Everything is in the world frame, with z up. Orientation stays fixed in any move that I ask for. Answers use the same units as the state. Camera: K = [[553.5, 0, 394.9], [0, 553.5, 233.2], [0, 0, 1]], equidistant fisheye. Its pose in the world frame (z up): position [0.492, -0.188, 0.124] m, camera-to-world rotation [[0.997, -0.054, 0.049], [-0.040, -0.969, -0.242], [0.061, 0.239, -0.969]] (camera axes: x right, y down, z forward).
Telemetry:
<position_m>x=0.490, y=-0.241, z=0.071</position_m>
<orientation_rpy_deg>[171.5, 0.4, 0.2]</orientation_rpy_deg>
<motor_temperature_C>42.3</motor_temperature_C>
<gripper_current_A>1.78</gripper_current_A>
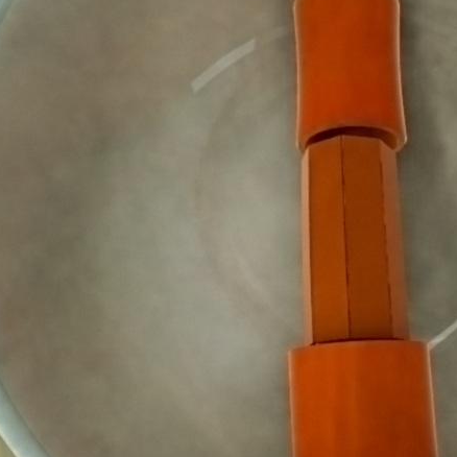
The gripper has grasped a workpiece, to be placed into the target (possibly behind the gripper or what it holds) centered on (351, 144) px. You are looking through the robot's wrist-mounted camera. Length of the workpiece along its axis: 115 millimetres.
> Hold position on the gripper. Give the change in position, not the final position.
x=0.000, y=0.000, z=0.000

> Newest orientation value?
[171.5, 0.4, 0.2]

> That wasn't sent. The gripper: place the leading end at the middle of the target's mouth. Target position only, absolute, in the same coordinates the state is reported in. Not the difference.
x=0.490, y=-0.240, z=0.061
